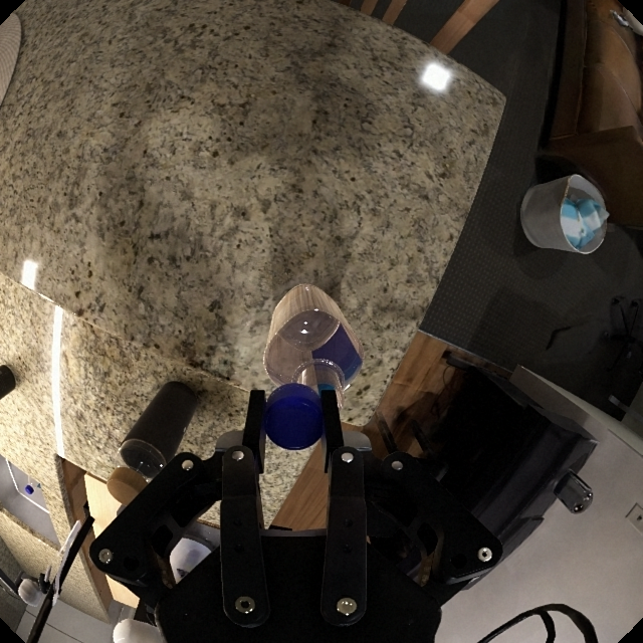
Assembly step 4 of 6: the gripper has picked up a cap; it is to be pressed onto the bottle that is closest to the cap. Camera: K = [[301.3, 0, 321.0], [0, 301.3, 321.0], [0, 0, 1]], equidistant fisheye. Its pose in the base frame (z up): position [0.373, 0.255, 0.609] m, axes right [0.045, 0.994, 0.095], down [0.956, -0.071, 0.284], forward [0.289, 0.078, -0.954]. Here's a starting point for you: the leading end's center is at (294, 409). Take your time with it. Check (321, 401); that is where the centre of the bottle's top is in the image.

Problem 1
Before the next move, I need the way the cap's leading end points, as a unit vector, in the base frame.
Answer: [0.15, 0.00, -0.99]
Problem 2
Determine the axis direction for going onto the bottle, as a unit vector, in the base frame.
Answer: [0.00, 0.00, -1.00]
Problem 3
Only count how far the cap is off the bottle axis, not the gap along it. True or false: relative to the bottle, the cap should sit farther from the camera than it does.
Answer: True
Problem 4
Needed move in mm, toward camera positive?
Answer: -1.5 mm
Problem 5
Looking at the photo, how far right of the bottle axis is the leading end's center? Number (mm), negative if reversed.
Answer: -14.9
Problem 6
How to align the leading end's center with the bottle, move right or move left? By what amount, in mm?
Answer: 14.9 mm right
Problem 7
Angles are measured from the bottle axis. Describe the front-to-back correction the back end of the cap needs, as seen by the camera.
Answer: Leaning away from the camera
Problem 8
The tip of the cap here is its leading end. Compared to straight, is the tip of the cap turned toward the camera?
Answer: No
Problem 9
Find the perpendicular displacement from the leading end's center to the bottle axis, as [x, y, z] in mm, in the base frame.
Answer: [1.2, 14.9, 0.0]
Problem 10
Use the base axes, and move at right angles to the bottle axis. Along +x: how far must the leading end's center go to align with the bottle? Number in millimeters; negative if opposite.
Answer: +1.2
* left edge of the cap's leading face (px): (266, 411)
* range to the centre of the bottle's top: 16.6 cm
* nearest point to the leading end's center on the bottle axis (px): (323, 409)
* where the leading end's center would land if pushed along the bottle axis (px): (294, 401)
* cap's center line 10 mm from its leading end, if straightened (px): (294, 420)
